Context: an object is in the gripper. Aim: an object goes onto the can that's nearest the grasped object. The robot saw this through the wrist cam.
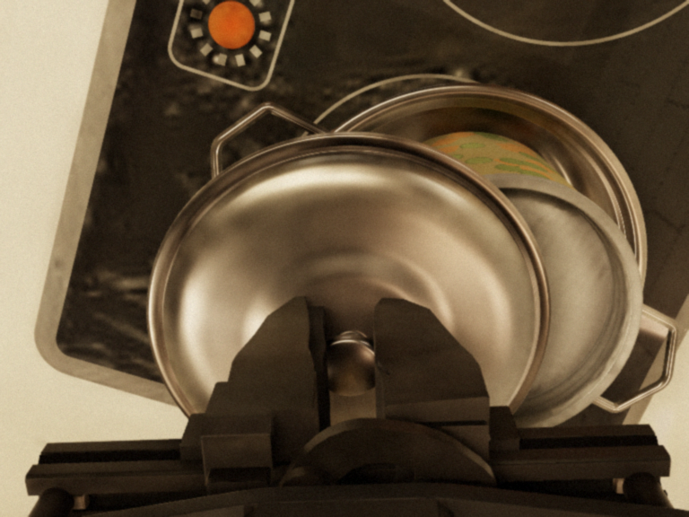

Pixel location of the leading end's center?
(349, 326)
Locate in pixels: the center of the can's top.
(498, 316)
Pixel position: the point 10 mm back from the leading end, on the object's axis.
(349, 349)
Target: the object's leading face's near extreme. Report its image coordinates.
(297, 136)
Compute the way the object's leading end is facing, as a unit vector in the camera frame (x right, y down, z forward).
[0.00, -0.41, 0.91]
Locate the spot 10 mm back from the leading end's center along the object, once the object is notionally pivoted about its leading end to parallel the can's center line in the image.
(349, 345)
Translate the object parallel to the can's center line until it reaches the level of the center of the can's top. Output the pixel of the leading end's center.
(348, 318)
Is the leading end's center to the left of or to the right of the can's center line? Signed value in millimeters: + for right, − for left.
-33.7
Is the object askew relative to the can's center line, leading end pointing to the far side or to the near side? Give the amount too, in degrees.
4° to the near side
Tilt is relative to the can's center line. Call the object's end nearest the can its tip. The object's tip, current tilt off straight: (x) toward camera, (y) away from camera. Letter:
x
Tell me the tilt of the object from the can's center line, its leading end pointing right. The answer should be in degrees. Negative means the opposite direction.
1
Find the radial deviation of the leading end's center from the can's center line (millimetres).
34.6
